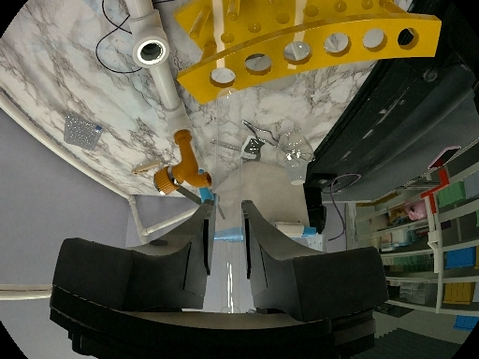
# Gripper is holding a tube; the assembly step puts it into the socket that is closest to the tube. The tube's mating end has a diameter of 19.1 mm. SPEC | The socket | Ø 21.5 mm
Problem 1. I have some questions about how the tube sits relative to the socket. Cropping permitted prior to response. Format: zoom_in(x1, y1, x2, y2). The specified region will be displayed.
zoom_in(150, 30, 300, 180)
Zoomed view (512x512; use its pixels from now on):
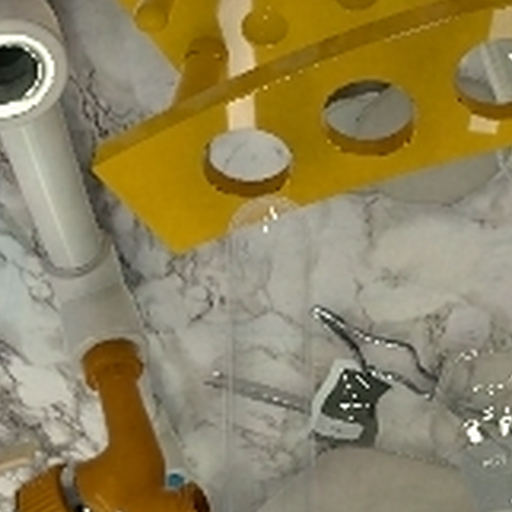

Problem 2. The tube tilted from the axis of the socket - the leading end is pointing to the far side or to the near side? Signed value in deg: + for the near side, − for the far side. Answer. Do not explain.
+25

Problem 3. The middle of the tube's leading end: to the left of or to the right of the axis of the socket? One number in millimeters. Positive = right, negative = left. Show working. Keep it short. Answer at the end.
Leading end at (271, 199), socket at (247, 164)
Gap along the axis ≈ 12.3 mm
Pushed straight in, it lands at (273, 167)
Its miss has a component of 26.0 px right
Scale that way ≈ 4.11 px/mm
Offset = 26.0 / 4.11 = 6.3 mm
Answer: +6.3

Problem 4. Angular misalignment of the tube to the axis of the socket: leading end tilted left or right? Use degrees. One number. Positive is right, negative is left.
-3

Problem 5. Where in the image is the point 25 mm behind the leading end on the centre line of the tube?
(269, 300)

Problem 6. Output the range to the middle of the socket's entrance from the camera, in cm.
16.6 cm

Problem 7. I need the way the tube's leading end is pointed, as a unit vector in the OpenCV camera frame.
[0.00, -1.00, -0.07]

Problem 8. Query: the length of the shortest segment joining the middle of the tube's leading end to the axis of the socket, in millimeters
6.3
